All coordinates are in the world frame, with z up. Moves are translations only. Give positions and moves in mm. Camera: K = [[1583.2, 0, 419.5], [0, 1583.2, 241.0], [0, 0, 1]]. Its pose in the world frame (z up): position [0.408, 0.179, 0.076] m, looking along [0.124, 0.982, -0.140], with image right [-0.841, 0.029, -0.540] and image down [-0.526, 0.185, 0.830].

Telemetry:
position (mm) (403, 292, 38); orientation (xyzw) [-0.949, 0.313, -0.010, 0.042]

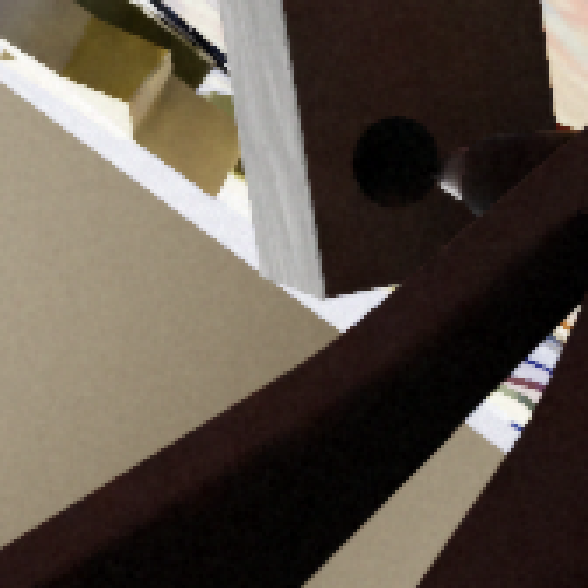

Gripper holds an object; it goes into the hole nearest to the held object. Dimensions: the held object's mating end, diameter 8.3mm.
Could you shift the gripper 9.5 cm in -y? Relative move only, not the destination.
(0, -95, 0)
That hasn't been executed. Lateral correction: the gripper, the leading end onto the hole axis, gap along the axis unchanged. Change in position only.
(2, -1, 1)
